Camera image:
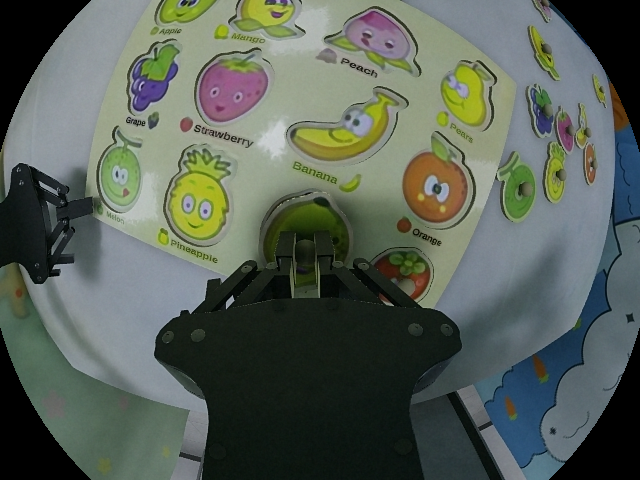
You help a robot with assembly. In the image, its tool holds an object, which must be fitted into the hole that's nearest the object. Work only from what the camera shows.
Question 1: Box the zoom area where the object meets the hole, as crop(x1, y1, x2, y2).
crop(210, 110, 410, 310)
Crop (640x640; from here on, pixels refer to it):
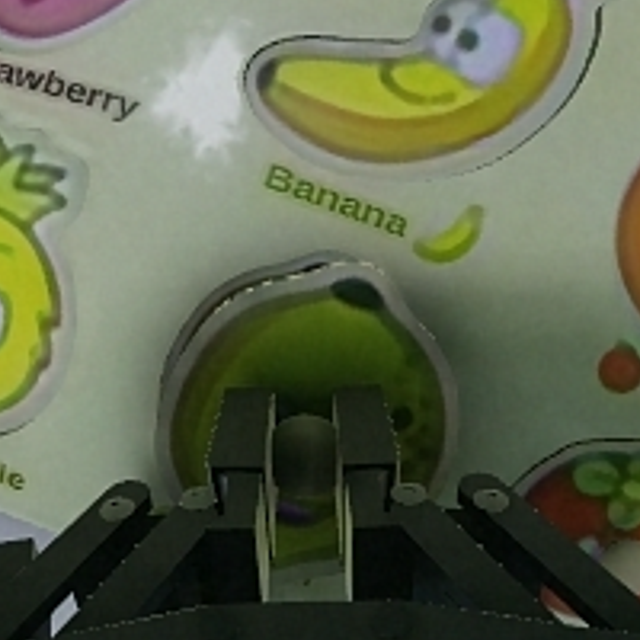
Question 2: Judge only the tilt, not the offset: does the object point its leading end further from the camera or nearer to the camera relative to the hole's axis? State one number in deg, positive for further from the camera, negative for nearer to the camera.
-1
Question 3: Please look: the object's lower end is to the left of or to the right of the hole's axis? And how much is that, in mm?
right, 2.9 mm
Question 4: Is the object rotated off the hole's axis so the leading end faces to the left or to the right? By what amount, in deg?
0°
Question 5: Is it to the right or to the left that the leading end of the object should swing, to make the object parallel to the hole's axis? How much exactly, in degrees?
0°
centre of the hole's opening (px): [291, 405]
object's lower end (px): [307, 431]
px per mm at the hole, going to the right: 5.4
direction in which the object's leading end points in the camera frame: [-0.06, -0.33, 0.94]
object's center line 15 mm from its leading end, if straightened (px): [307, 464]
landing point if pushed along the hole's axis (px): [307, 402]
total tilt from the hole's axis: 1°
